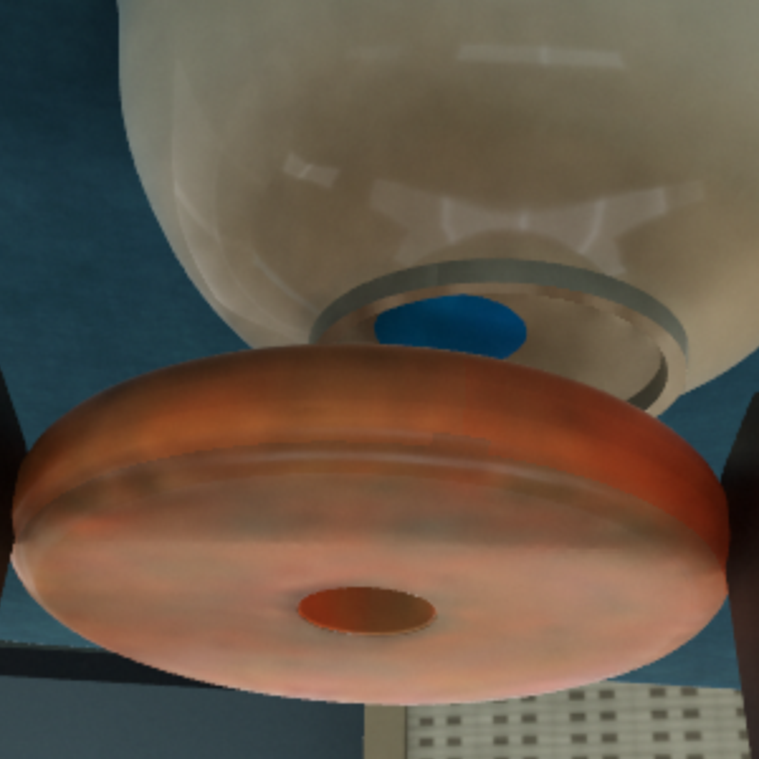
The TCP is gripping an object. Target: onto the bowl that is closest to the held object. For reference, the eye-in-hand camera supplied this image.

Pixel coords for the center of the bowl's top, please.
(494, 379)
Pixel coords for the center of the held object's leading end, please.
(371, 511)
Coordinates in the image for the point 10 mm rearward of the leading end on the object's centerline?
(368, 584)
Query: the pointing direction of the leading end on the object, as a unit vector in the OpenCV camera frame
[0.04, -0.89, 0.46]
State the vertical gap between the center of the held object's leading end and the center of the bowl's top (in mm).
20.1 mm
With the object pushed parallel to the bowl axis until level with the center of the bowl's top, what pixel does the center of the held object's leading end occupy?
(380, 371)
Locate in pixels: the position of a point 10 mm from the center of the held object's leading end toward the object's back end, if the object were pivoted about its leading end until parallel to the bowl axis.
(367, 585)
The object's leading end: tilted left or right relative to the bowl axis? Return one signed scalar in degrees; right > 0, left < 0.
-1
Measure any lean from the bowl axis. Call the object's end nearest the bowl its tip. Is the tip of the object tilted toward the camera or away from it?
away
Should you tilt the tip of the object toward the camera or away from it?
toward
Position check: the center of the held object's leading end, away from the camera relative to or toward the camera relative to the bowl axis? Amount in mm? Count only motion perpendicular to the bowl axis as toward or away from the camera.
Toward, 0.9 mm
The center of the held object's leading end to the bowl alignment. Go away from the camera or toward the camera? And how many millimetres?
Away, 0.9 mm
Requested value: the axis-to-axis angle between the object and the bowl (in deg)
4 degrees
